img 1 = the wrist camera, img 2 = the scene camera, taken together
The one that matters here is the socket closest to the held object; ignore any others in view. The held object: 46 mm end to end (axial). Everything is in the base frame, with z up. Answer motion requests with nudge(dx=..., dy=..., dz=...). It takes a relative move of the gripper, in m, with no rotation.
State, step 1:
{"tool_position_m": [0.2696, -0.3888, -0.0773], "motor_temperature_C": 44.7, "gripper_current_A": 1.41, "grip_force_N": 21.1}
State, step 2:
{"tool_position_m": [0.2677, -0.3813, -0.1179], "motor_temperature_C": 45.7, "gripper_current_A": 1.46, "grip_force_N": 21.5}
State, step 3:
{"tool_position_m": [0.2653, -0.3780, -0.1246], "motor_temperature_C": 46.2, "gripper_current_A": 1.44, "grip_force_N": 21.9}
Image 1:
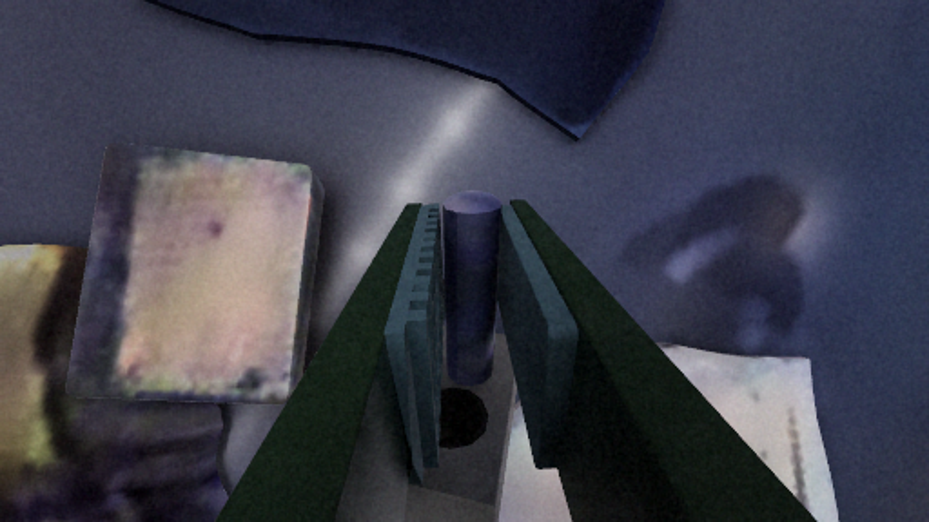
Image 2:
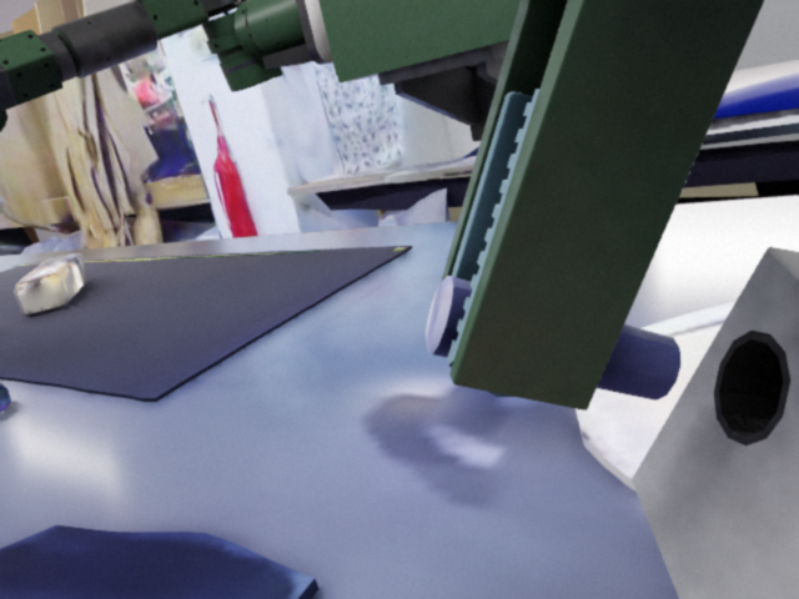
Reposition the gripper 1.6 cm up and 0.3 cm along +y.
nudge(dx=0.0000, dy=0.0030, dz=0.0160)

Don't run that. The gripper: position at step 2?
[0.2677, -0.3813, -0.1179]
